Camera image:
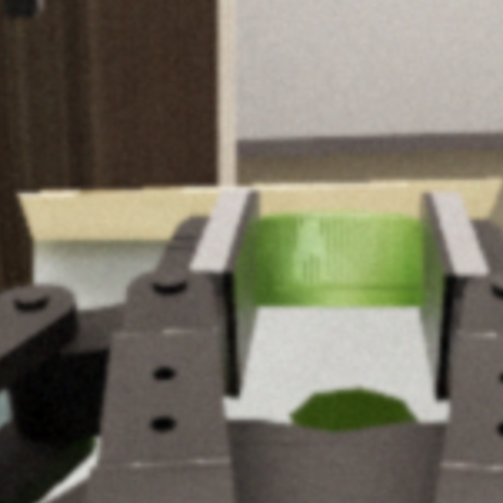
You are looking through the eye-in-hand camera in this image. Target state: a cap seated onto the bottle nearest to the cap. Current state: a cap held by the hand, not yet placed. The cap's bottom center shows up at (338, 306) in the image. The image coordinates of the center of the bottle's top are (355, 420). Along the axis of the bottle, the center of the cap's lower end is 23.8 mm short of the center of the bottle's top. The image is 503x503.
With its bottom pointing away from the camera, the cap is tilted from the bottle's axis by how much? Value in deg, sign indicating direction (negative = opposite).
-25
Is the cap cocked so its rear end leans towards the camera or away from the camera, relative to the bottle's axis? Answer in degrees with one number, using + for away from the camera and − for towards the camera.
25
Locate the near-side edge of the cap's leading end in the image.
(336, 307)
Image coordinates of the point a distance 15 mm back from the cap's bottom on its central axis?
(339, 222)
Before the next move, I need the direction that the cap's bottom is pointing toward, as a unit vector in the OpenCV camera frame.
[-0.01, 0.99, -0.11]
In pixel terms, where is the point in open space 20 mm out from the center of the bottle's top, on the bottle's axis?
(359, 326)
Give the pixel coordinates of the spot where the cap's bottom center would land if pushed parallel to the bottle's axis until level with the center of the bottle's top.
(334, 419)
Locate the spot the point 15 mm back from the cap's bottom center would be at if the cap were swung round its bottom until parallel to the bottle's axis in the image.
(341, 227)
